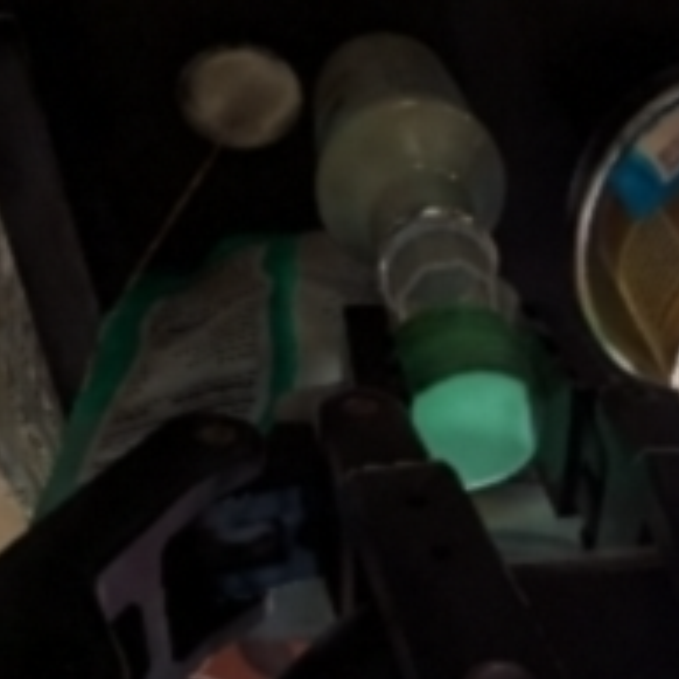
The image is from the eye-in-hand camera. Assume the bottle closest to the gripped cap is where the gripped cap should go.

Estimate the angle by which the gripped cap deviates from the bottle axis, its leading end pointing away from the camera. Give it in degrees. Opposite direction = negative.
-5
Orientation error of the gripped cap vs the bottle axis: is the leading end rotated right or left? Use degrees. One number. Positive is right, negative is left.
0
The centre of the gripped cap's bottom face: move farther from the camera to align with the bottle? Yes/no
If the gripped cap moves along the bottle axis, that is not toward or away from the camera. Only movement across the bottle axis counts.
Yes
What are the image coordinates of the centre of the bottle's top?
(448, 307)
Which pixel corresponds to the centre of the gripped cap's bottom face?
(451, 363)
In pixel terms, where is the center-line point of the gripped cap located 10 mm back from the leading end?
(460, 398)
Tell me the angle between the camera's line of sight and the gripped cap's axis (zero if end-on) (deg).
36
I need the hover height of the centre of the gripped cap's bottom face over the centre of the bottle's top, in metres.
0.0255
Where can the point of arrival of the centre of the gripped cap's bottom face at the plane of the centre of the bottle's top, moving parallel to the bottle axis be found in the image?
(433, 297)
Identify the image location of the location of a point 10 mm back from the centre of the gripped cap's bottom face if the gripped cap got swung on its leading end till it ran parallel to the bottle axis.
(459, 394)
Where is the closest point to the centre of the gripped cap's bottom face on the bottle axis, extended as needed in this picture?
(468, 373)
